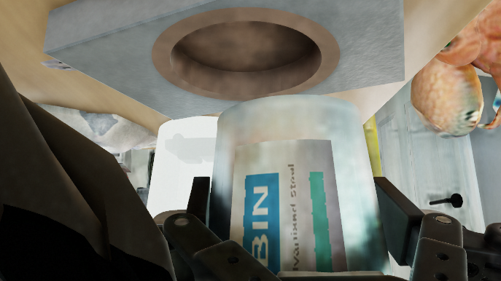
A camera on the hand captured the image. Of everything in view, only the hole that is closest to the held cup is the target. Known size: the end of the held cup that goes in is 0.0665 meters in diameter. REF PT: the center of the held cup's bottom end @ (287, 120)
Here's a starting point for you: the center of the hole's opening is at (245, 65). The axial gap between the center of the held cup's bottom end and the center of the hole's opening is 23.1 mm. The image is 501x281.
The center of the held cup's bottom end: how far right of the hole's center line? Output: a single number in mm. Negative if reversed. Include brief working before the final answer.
Leading end at (287, 120), hole at (245, 65)
Gap along the axis ≈ 23.1 mm
Pushed straight in, it lands at (285, 74)
Its miss has a component of 39.9 px right
Scale that way ≈ 2.15 px/mm
Offset = 39.9 / 2.15 = 18.6 mm
Answer: 18.6

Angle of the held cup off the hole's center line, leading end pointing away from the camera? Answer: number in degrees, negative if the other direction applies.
-2

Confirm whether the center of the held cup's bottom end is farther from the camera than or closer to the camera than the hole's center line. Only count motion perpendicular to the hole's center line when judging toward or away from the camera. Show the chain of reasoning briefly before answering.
Leading end at (287, 120), hole at (245, 65)
Gap along the axis ≈ 23.1 mm
Pushed straight in, it lands at (285, 74)
Its miss has a component of 10.3 px farther from the camera
Scale that way ≈ 1.01 px/mm
Offset = 10.3 / 1.01 = 10.2 mm
Answer: farther

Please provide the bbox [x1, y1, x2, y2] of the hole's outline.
[170, 21, 321, 95]

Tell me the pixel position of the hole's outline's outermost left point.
(172, 68)

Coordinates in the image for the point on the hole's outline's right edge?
(321, 63)

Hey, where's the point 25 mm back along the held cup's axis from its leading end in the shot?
(289, 173)

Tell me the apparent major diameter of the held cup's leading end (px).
144

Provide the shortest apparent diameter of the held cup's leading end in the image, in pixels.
44

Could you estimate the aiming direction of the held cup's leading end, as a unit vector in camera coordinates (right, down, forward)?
[-0.01, -0.98, 0.22]

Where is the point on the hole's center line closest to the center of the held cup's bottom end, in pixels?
(245, 113)
